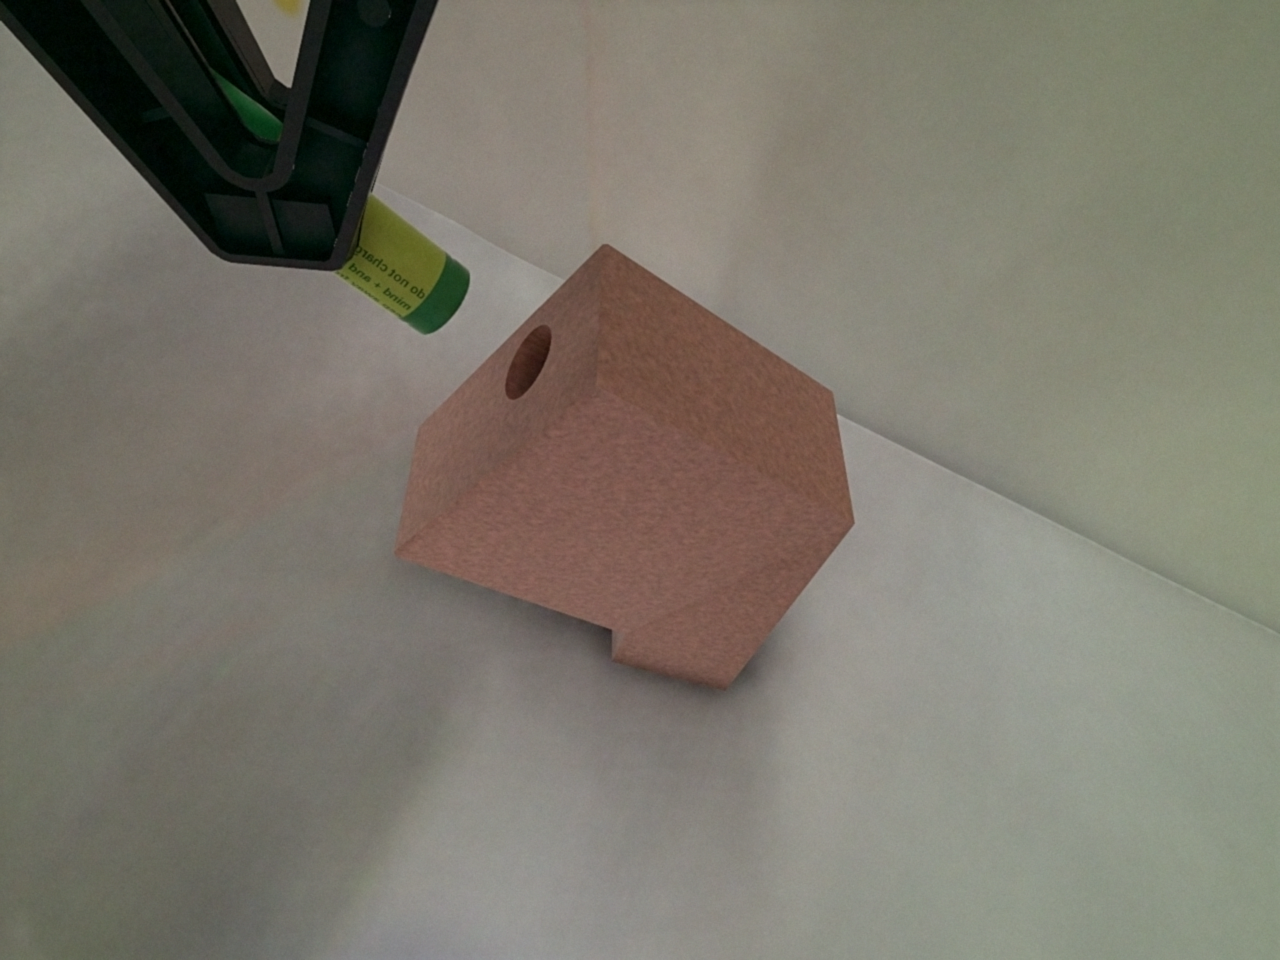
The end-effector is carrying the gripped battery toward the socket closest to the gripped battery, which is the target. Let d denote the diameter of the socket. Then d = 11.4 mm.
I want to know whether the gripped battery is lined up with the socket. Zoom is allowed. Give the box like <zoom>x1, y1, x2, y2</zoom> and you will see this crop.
<zoom>270, 170, 620, 520</zoom>
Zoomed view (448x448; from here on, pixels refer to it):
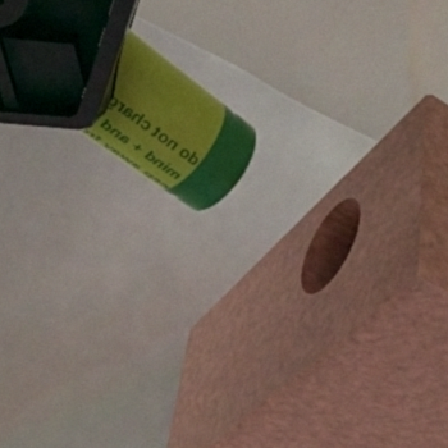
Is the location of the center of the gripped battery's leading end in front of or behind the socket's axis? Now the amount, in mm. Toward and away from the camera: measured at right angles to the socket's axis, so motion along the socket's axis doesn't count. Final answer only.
in front, 0.6 mm
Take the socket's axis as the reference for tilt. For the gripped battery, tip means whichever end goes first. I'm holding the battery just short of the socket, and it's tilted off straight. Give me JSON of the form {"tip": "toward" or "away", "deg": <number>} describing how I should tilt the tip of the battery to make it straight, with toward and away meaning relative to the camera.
{"tip": "toward", "deg": 6}
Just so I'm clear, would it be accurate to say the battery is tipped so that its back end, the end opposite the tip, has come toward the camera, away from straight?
Yes
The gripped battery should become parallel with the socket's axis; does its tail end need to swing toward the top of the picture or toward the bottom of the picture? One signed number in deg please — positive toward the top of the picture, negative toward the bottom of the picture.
-8
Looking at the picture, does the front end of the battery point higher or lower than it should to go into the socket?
lower
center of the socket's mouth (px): (329, 245)
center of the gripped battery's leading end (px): (233, 176)
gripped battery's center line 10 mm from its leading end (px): (150, 115)
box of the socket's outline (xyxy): [301, 197, 360, 294]
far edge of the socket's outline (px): (313, 236)
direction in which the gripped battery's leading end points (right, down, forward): [0.64, 0.45, 0.62]
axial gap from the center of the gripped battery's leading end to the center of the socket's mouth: 12.7 mm
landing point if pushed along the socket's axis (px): (339, 232)
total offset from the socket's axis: 1.8 mm
